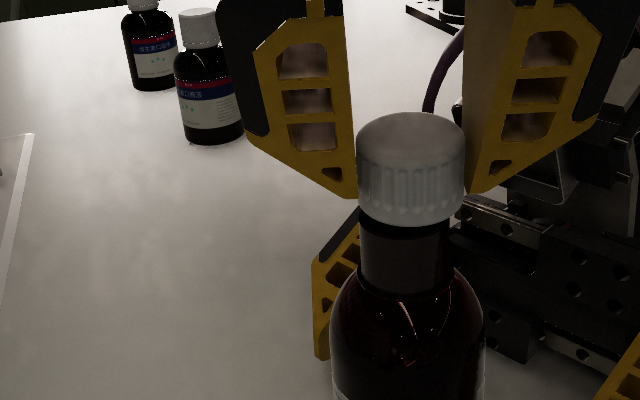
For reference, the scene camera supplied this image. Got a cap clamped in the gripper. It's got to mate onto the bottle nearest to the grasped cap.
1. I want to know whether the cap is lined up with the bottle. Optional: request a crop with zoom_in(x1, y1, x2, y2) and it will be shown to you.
zoom_in(310, 110, 490, 290)
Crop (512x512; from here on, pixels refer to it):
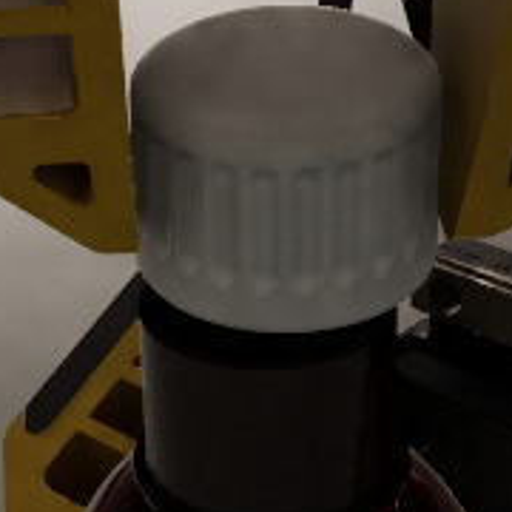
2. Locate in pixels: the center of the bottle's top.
(266, 302)
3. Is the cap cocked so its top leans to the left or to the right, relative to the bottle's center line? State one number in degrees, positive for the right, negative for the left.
0.7
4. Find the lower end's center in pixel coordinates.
(284, 245)
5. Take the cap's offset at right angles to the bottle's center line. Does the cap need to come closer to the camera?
Yes.
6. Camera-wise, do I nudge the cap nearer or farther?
nearer
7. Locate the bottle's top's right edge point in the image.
(399, 299)
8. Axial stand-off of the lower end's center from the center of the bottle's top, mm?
4.8 mm
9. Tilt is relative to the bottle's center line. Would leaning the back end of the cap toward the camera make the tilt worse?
Yes
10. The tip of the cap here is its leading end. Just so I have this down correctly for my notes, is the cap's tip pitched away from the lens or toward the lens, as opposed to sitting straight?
Away
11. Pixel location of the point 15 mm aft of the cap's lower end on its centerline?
(284, 114)
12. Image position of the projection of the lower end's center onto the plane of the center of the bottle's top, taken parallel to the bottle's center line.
(285, 287)
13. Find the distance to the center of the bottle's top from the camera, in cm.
20.3 cm
